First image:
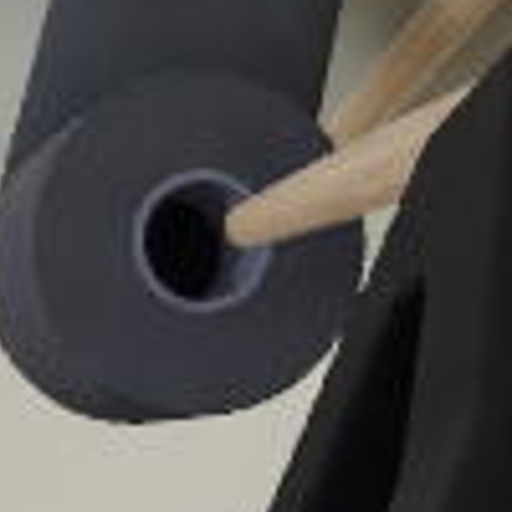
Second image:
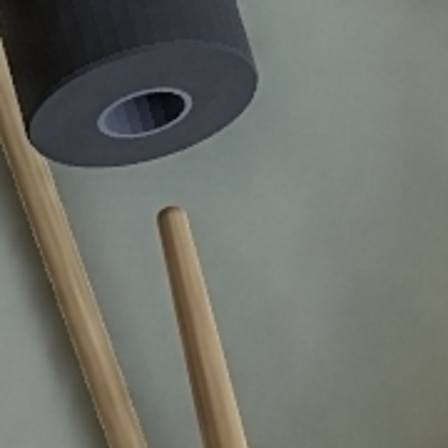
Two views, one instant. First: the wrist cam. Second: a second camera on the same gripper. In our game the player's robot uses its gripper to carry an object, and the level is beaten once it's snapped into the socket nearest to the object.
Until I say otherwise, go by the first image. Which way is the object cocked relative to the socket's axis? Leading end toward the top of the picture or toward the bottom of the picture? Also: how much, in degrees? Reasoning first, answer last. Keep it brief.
Leading end at [241, 227]
30 mm back along its center line: [370, 174]
If it were straight, that would be at [343, 187]
The difference has a component of 14.0 px toward the top of the picture
At about 14.09 px/mm, that's 14.0 / 14.09 = 1.0 mm
Its back end leans asin(1.0 / 30) = 2° that way, so its leading end points toward the bottom of the picture
=> 2° down
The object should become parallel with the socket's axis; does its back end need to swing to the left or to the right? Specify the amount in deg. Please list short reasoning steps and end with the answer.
Leading end at [241, 227]
30 mm back along its center line: [370, 174]
If it were straight, that would be at [343, 187]
The difference has a component of 27.2 px to the right
At about 13.53 px/mm, that's 27.2 / 13.53 = 2.0 mm
Its back end leans asin(2.0 / 30) = 4° that way, so its leading end points to the left
=> 4° left
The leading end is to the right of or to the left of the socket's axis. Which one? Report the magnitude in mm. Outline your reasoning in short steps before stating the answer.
Leading end at [241, 227], socket at [203, 240]
Gap along the axis ≈ 12.5 mm
Pushed straight in, it lands at [207, 241]
Its miss has a component of 4.0 px to the right
Scale that way ≈ 11.38 px/mm
Offset = 4.0 / 11.38 = 0.4 mm
=> 0.4 mm right
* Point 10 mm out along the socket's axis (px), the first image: [230, 229]
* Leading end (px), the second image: [169, 207]
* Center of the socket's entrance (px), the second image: [145, 114]
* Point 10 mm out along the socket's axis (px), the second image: [166, 187]
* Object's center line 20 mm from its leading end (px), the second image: [206, 365]
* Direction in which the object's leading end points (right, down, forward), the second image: [-0.23, -0.97, 0.09]
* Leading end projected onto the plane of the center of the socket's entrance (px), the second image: [142, 114]
